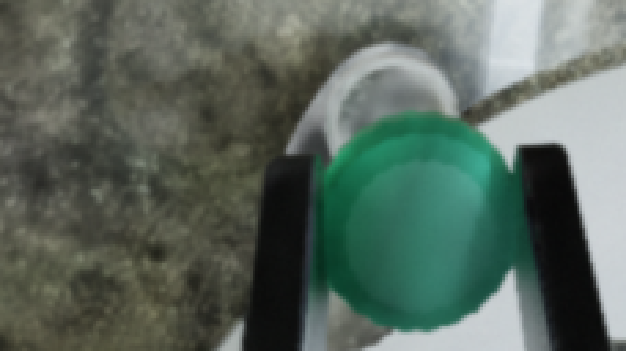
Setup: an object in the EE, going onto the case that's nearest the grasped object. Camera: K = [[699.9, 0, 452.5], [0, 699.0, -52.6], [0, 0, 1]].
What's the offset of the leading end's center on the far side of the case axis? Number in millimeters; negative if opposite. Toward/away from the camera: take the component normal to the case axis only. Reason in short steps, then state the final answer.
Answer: Leading end at [417, 210], case at [393, 125]
Gap along the axis ≈ 30.0 mm
Pushed straight on, it lands at [402, 147]
Its miss has a component of 24.0 px away from the camera
Scale that way ≈ 4.88 px/mm
Offset = 24.0 / 4.88 = 4.9 mm
Answer: 4.9

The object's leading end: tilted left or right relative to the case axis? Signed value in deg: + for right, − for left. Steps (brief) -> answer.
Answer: Leading end at [417, 210]
10 mm back along its center line: [421, 235]
If it were straight, that would be at [424, 239]
The difference has a component of 2.5 px left
At about 7.02 px/mm, that's 2.5 / 7.02 = 0.4 mm
Its rear end leans asin(0.4 / 10) = 2° that way, so its leading end points right
Answer: 2

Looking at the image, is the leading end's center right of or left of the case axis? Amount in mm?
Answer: 0.7 mm right
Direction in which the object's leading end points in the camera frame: [-0.10, 0.02, 0.99]
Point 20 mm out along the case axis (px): [401, 160]
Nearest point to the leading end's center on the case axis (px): [406, 182]
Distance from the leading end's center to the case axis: 5.0 mm
